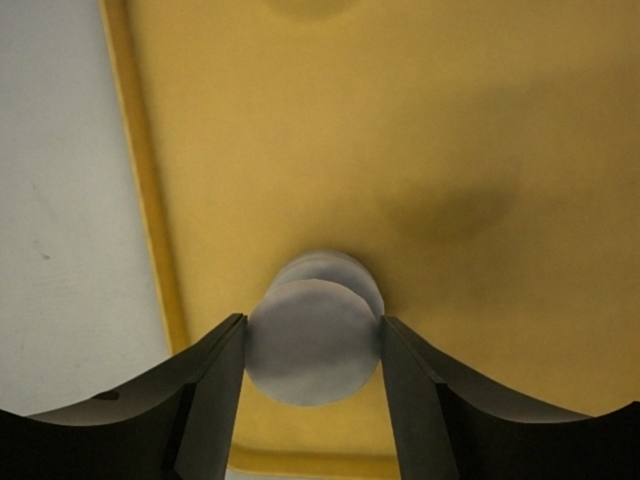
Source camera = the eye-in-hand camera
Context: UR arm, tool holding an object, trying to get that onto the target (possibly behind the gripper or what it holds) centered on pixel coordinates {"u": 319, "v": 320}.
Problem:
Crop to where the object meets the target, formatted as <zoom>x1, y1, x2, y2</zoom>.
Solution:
<zoom>200, 220, 430, 450</zoom>
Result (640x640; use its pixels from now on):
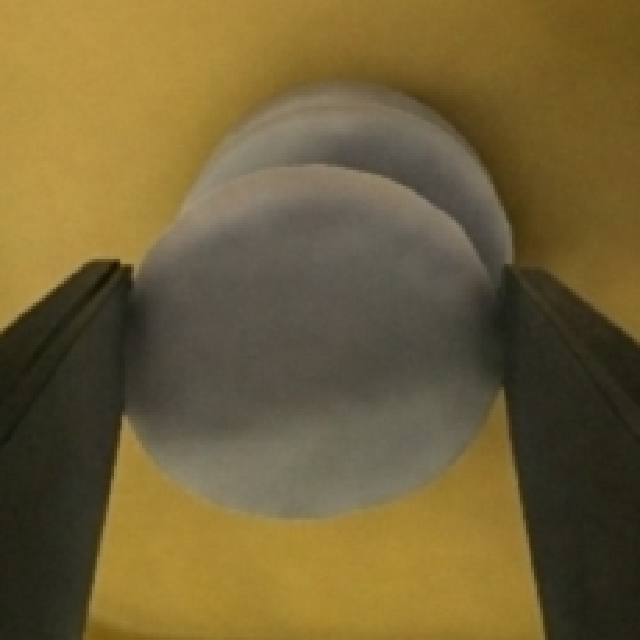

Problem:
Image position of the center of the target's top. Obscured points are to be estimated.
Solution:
(331, 278)

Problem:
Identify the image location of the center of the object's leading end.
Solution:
(310, 338)

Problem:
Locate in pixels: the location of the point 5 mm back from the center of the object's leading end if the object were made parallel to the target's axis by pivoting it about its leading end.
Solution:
(303, 356)

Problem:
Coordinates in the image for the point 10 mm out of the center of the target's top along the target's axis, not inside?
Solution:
(321, 307)

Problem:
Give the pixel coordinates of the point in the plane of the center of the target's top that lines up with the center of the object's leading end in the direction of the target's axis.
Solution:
(332, 276)

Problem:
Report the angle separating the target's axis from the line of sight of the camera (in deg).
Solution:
27°

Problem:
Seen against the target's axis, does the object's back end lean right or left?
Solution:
right

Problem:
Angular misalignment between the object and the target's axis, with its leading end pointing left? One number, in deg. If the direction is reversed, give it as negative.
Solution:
14

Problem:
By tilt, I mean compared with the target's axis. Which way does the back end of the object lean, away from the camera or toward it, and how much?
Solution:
Away from the camera, 4 degrees.

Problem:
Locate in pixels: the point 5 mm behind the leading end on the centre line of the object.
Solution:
(311, 361)

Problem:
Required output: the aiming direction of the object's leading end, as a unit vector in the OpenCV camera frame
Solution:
[-0.06, -0.37, 0.93]
